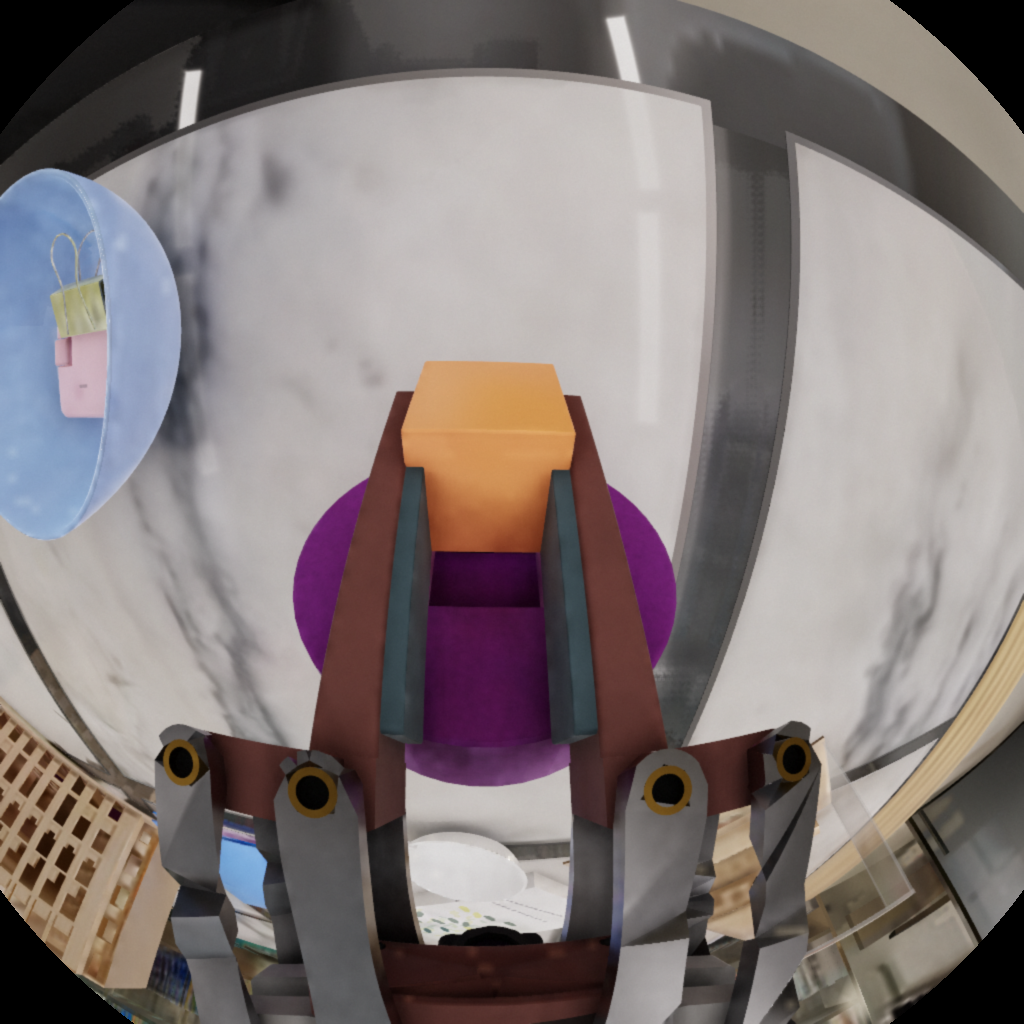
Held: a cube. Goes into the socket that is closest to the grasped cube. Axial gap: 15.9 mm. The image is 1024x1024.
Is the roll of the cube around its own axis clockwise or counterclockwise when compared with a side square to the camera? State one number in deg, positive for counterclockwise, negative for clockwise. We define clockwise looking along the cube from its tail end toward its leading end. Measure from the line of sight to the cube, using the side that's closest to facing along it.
0
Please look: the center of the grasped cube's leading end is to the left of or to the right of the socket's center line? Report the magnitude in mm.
0.1 mm right
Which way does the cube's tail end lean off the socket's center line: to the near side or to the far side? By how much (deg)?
0°
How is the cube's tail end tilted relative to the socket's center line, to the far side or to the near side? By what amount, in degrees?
0°
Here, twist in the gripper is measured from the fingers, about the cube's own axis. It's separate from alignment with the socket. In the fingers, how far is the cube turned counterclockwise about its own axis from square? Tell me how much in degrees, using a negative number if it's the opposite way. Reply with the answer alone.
0
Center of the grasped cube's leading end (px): (486, 504)
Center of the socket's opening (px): (485, 554)
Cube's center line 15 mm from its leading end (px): (487, 445)
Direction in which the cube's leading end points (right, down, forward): [-0.05, 0.76, 0.65]
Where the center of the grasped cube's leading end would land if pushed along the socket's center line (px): (485, 554)
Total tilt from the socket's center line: 0°
